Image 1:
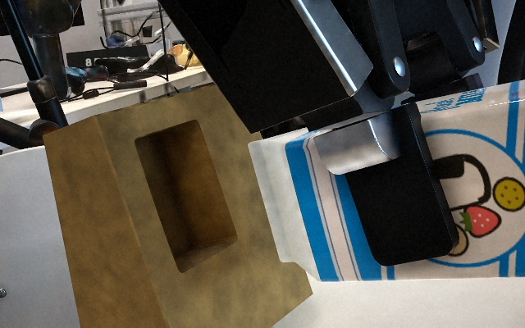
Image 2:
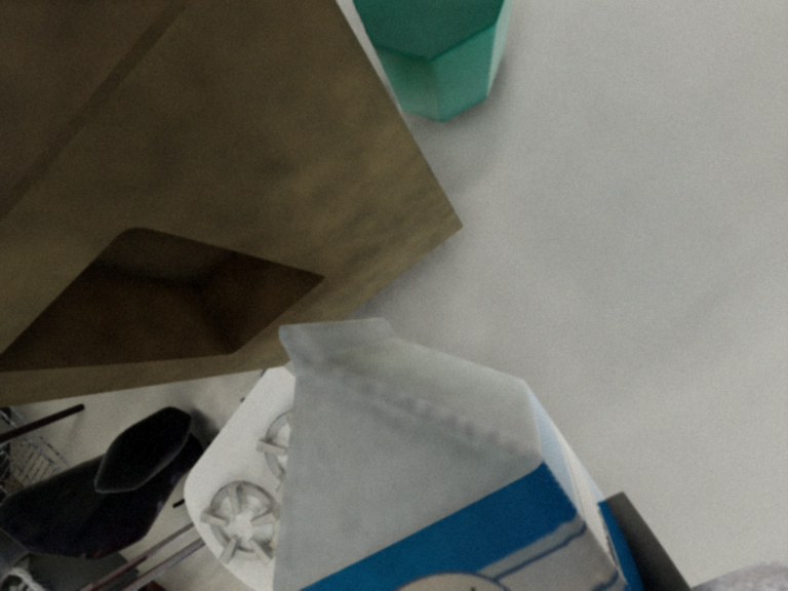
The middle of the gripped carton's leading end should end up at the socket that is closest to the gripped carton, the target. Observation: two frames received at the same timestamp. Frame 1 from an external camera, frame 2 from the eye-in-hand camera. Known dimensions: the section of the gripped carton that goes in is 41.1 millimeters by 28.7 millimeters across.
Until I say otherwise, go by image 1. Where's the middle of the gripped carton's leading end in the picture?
[264, 203]
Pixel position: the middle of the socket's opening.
[188, 192]
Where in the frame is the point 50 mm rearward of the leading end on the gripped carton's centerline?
[401, 186]
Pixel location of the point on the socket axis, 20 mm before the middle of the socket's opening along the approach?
[236, 181]
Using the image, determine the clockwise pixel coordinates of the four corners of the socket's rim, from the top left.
[132, 138], [197, 118], [239, 240], [179, 275]
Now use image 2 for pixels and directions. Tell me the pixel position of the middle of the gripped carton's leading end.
[344, 320]
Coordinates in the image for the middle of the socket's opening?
[200, 313]
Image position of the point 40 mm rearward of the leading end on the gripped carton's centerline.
[469, 528]
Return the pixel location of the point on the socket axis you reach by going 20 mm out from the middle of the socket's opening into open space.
[249, 415]
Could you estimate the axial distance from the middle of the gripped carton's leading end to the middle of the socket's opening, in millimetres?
14 mm
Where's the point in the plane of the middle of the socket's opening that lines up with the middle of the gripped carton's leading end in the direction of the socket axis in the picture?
[309, 263]
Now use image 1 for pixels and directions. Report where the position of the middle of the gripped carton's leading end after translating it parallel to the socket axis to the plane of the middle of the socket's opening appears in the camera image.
[233, 209]
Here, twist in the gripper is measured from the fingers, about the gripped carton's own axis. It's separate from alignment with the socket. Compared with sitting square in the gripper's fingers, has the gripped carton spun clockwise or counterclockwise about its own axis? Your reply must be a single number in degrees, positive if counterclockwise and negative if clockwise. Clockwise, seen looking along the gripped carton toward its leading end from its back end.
1.5
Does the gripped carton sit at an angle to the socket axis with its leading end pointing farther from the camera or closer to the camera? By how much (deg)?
Farther, 1.4°
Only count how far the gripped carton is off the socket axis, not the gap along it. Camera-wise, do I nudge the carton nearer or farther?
nearer
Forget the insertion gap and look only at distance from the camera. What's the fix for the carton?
Move it toward the camera.
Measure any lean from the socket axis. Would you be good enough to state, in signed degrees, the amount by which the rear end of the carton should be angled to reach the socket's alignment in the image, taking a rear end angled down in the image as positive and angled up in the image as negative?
-4.2°
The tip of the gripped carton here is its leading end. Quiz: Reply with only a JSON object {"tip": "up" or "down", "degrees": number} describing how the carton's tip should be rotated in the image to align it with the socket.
{"tip": "down", "degrees": 4.2}
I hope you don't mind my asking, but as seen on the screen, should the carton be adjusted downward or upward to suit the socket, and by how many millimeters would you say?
Upward, 9 mm
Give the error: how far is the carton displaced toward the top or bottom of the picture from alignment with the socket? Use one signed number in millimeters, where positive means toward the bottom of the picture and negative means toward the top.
+9 mm
